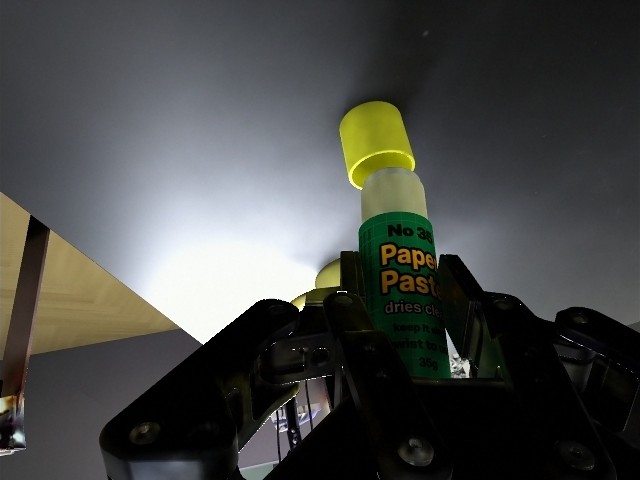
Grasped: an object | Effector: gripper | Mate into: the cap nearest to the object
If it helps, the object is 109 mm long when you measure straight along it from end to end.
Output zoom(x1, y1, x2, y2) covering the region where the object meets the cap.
zoom(210, 60, 550, 400)
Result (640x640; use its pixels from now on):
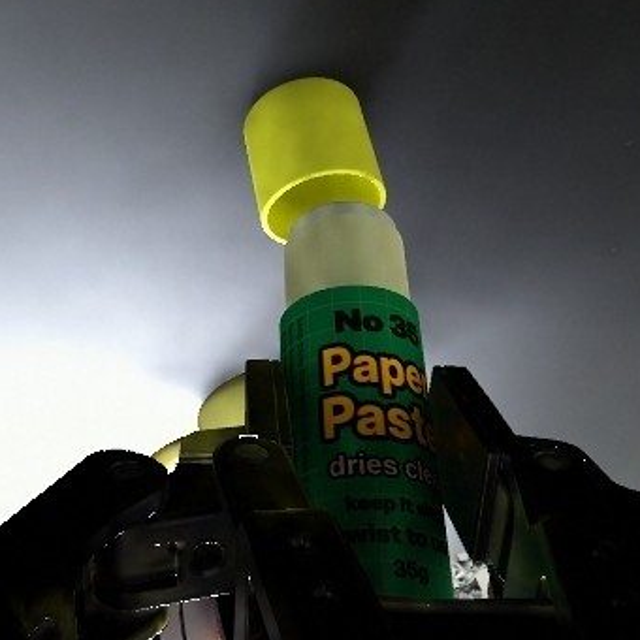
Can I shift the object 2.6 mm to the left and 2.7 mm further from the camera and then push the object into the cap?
Not yet. Swing the object's rear end 8 deg to the right and 6 deg further from the camera, pivoting on its leading end. Then make that move, and push it straight in.
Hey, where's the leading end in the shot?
[341, 234]
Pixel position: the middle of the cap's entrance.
[323, 210]
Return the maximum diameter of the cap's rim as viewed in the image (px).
117 px
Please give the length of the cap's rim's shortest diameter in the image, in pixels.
65 px
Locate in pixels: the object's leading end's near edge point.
[333, 200]
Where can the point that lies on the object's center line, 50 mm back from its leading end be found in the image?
[356, 431]
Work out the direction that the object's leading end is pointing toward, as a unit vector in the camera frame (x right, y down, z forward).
[0.03, -0.86, 0.52]
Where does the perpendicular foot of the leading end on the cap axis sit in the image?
[332, 243]
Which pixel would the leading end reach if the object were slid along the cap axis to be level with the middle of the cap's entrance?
[332, 201]
